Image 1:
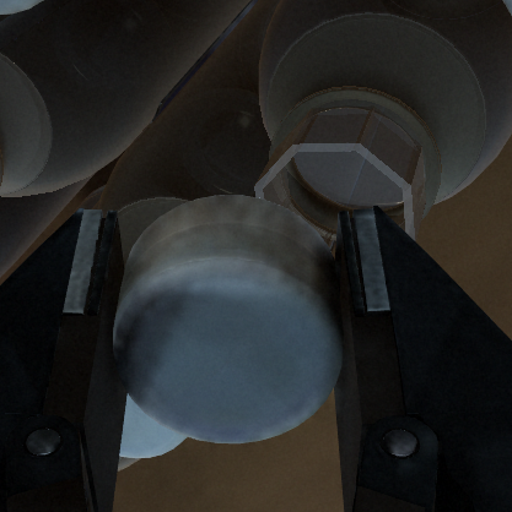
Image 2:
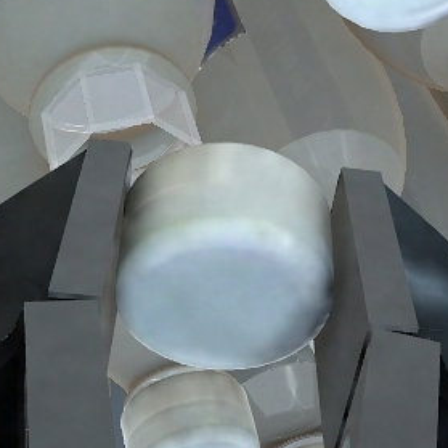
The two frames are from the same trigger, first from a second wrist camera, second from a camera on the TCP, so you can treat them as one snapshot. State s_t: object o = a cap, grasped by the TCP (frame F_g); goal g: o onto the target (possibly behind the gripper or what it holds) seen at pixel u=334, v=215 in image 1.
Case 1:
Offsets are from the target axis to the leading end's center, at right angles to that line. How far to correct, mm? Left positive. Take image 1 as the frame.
-10 mm
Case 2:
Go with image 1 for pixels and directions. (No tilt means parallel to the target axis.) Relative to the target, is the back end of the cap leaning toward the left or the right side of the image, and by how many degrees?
Toward the right side, 14 degrees
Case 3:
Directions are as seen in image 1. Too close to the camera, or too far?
Too far.
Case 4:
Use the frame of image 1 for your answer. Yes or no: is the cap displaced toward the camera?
No
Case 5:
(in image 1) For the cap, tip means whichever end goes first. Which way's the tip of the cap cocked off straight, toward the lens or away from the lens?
Away
